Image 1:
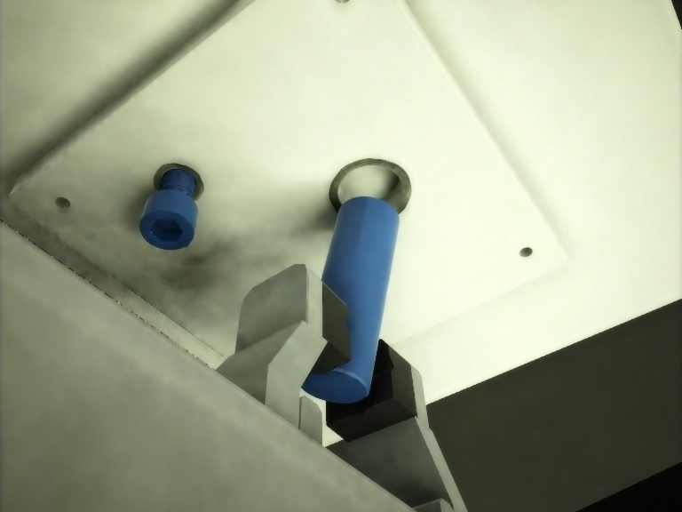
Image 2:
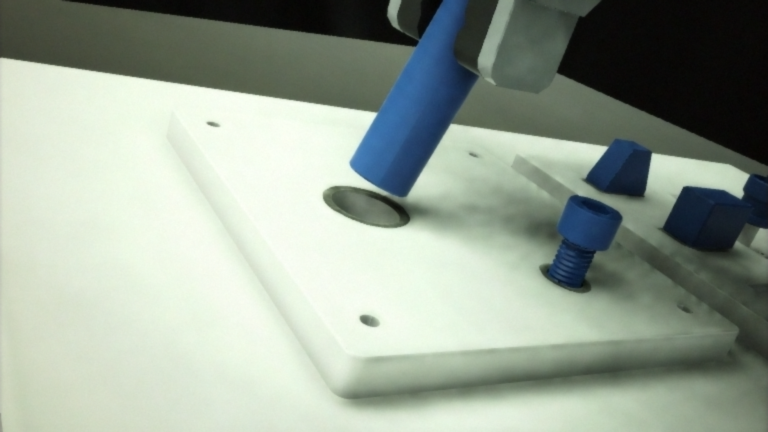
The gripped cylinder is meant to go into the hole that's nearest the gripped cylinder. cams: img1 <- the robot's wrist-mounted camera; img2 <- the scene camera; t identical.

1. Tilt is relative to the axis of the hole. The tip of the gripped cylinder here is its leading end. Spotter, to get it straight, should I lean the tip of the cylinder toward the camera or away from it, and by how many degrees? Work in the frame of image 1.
Away from the camera, 8°

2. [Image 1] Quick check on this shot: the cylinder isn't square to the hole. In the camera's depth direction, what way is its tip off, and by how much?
Toward the camera, 8°

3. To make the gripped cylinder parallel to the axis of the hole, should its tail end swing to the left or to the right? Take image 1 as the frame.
right

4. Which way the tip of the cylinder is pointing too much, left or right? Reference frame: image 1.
It points too much to the right.

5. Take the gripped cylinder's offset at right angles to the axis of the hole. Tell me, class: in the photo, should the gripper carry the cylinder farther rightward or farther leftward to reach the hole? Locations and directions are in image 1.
It should carry it farther rightward.

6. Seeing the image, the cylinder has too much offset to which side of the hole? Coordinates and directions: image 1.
The left

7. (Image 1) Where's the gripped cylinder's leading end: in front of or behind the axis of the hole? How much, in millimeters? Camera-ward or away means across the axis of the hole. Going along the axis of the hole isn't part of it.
behind, 3 mm
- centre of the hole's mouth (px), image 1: (370, 192)
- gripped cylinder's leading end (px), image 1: (369, 216)
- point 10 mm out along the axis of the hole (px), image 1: (372, 216)
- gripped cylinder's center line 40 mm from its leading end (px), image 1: (340, 350)
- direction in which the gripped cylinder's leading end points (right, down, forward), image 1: [0.18, -0.77, 0.61]
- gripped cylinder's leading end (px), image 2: (377, 180)
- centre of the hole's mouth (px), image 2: (366, 206)
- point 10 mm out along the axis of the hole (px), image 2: (378, 167)
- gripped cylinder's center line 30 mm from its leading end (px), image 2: (442, 69)
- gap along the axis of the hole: 6 mm
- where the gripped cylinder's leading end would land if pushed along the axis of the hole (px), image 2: (370, 201)
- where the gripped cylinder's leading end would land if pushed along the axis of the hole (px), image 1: (368, 203)
